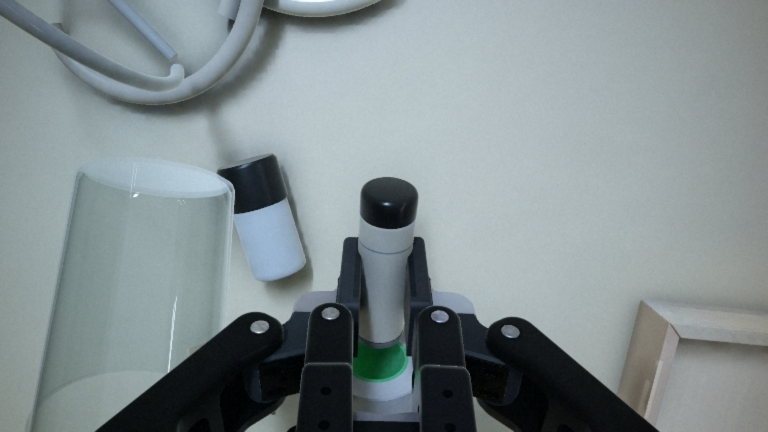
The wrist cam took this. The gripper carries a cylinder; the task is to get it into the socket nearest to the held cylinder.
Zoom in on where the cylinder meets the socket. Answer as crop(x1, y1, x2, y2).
crop(250, 132, 550, 432)
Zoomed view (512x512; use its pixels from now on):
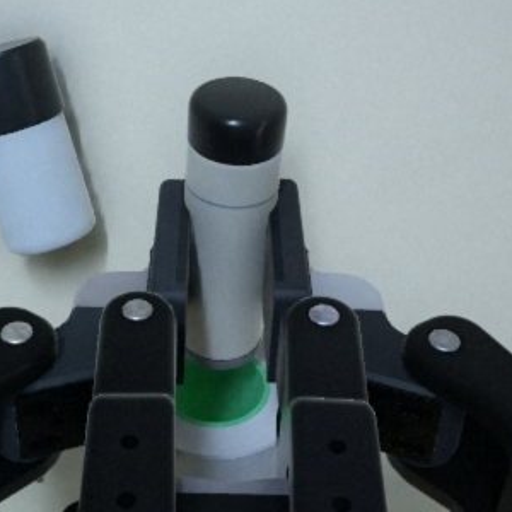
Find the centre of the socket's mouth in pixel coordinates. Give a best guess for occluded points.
(214, 383)
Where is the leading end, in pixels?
(218, 340)
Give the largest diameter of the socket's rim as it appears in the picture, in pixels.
100
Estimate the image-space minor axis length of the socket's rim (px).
74
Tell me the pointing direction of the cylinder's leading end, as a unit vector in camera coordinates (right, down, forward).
[-0.07, 0.84, 0.53]
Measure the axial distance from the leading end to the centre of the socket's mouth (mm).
9
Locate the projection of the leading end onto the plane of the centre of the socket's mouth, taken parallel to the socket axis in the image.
(216, 368)
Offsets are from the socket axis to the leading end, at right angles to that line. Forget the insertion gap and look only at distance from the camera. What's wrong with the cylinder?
Too far from the camera.
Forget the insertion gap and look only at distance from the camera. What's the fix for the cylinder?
Move it toward the camera.
